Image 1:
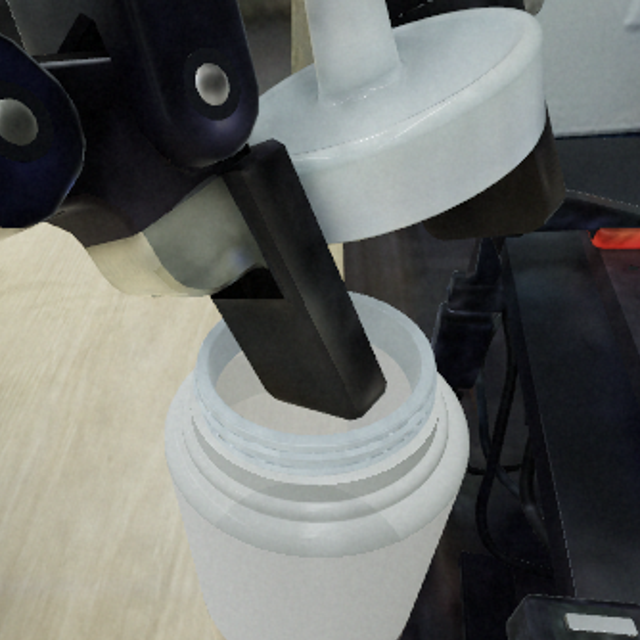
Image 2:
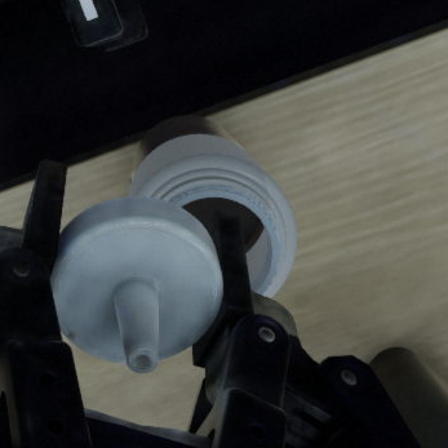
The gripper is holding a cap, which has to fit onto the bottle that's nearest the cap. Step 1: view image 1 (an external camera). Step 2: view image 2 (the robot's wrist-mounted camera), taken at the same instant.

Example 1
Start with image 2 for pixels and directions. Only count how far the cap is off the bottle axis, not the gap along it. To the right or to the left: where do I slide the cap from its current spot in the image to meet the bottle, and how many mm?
To the right, 20.1 mm
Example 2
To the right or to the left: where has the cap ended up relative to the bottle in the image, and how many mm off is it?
To the left, 20.1 mm
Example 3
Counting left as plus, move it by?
-20.1 mm
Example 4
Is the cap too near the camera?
Yes
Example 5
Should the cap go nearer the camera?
No
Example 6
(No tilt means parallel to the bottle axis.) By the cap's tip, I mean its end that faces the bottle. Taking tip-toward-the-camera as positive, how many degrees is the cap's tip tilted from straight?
16 degrees
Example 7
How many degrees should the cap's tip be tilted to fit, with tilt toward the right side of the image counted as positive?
3°
